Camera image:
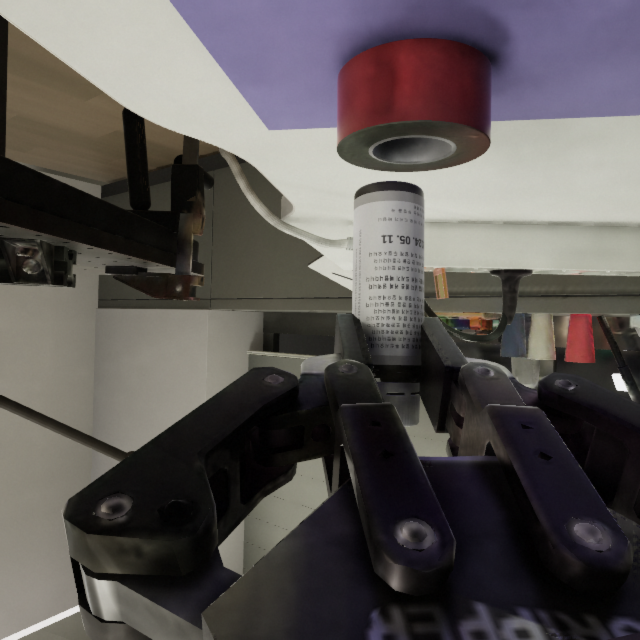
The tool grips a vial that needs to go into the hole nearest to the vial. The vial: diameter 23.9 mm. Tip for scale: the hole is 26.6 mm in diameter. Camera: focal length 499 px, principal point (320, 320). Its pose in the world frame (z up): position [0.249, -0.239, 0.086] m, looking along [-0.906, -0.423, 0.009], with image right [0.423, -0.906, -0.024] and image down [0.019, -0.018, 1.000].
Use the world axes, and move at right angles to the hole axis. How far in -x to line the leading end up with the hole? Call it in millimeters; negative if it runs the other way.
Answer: -1.6
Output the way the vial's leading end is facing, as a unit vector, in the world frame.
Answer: [-0.09, -0.04, -1.00]
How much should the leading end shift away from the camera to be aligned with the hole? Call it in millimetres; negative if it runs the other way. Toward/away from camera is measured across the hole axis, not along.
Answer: +3.1
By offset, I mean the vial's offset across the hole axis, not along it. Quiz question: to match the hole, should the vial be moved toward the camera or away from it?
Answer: Away from it
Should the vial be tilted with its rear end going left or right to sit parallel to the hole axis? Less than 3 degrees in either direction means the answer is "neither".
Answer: neither
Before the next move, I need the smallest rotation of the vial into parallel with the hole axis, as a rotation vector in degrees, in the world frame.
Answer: [2, -5, 0]
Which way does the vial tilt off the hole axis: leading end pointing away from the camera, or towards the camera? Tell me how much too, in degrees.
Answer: Away, 5 degrees
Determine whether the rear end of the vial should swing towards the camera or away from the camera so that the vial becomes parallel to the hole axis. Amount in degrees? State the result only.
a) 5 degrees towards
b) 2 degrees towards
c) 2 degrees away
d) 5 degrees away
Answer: d
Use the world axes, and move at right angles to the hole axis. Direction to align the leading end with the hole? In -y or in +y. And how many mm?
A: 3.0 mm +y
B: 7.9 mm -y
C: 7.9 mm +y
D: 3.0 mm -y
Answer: B
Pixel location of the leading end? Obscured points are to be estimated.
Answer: (388, 191)
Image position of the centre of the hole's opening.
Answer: (411, 151)
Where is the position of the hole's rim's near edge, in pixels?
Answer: (413, 137)
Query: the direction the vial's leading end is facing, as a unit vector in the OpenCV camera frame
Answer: [0.02, -1.00, 0.08]
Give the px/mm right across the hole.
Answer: 2.9
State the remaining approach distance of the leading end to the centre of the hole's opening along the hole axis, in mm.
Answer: 14.6 mm
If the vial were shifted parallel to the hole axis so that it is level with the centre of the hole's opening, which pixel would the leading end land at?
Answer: (390, 148)
